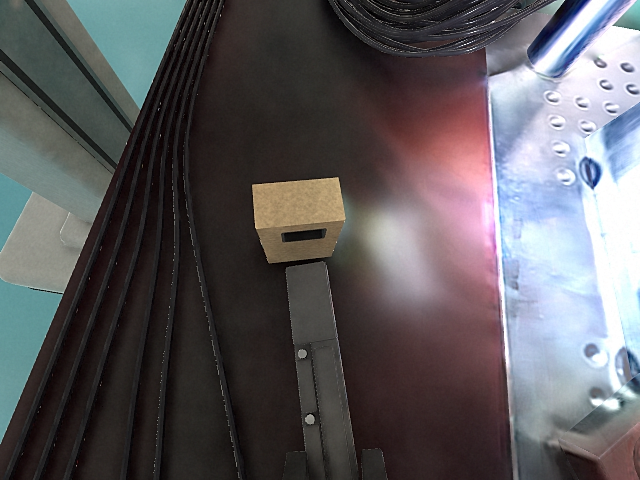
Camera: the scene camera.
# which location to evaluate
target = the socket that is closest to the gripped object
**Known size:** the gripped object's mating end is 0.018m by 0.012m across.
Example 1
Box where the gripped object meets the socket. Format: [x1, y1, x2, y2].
[150, 170, 450, 470]
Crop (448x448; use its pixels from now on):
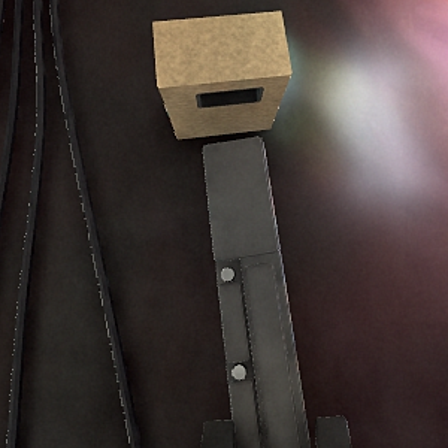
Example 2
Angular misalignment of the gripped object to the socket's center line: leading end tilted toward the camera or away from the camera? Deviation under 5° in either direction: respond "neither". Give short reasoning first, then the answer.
If it were straight, the gripped object would be seen about 77° from end-on
It's seen about 75° from end-on
Its back end leans 77 - 75 = 2° toward the camera, so its leading end points away from the camera
Final answer: neither
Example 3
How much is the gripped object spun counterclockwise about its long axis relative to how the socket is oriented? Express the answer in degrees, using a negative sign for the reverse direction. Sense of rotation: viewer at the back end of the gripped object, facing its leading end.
+8
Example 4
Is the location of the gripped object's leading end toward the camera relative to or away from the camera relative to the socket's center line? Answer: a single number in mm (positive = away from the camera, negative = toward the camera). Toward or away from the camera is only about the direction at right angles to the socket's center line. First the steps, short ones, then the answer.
Leading end at (233, 144), socket at (229, 98)
Gap along the axis ≈ 15.3 mm
Pushed straight in, it lands at (228, 97)
Its miss has a component of 0.7 px toward the camera
Scale that way ≈ 1.05 px/mm
Offset = 0.7 / 1.05 = 0.7 mm
Final answer: -0.7
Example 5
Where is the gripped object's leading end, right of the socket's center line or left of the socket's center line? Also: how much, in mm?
Left, 0.5 mm
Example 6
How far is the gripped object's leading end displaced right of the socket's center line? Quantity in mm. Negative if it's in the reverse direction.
-0.5
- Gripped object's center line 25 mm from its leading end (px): (244, 228)
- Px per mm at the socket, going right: 3.2
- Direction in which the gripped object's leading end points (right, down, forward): [-0.14, -0.93, 0.33]
